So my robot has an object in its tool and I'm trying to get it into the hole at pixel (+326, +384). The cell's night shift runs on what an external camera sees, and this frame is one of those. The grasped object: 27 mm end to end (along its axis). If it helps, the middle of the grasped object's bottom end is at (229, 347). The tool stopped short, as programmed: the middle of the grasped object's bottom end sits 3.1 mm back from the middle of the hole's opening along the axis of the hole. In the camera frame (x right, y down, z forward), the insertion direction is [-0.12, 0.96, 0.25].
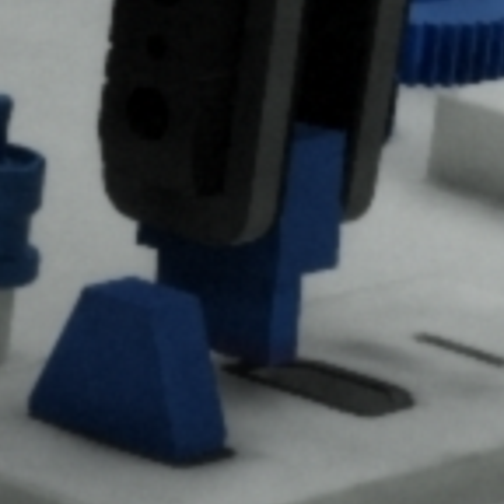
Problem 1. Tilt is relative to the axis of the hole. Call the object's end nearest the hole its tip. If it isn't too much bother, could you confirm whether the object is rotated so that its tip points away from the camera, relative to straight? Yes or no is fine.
No
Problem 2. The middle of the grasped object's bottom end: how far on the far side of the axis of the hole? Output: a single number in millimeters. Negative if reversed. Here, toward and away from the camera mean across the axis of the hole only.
-0.4
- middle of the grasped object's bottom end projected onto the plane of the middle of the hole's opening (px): (226, 372)
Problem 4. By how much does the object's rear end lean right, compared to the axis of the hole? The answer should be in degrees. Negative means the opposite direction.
-2.4
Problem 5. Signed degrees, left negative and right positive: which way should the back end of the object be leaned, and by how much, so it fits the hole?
+2.4°
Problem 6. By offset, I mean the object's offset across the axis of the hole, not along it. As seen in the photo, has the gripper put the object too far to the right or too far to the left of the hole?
It has put it too far to the left.
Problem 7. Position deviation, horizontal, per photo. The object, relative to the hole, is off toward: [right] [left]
Left
